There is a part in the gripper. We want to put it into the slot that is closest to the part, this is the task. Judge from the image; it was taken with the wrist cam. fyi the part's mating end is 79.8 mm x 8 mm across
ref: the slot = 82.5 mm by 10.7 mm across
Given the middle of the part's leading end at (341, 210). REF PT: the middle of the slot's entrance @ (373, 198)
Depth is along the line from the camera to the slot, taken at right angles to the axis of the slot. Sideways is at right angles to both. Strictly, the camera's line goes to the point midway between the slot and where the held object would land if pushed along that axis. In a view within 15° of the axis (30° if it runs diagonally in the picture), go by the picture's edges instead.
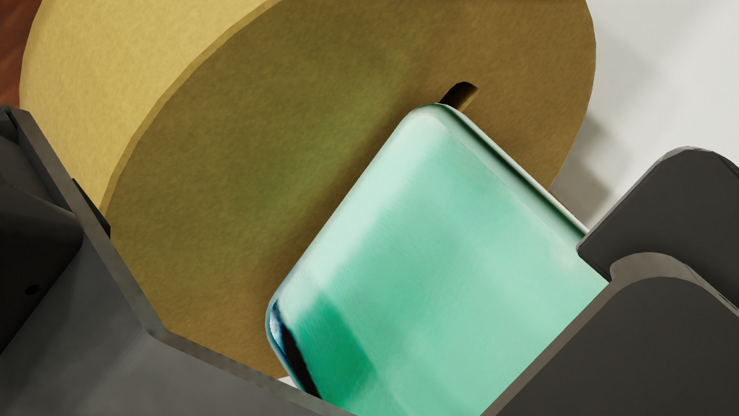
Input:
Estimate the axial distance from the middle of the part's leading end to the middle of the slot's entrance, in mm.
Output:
5 mm
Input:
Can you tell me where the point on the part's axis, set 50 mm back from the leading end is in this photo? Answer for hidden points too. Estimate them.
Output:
(452, 346)
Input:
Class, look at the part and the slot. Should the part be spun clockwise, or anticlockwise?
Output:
clockwise
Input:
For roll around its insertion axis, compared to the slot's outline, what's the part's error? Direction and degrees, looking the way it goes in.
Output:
Counterclockwise 2°
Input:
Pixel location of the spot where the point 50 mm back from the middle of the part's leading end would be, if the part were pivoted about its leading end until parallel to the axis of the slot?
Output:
(447, 354)
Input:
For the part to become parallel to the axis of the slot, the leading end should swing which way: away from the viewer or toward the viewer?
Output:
Toward
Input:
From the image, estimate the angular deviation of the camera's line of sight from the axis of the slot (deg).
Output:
55 degrees
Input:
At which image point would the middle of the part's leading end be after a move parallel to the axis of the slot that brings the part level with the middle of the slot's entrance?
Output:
(332, 198)
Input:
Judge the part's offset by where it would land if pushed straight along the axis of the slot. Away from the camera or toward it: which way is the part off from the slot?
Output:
toward
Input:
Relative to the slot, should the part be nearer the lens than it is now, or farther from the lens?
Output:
Farther
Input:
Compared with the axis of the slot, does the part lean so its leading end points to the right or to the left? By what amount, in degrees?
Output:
Left, 2 degrees
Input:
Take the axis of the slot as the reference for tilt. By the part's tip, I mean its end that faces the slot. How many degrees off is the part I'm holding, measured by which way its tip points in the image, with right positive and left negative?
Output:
-2°
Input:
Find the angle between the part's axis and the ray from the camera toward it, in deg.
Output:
53 degrees
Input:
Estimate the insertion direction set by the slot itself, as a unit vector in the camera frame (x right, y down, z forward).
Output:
[-0.50, -0.65, 0.56]
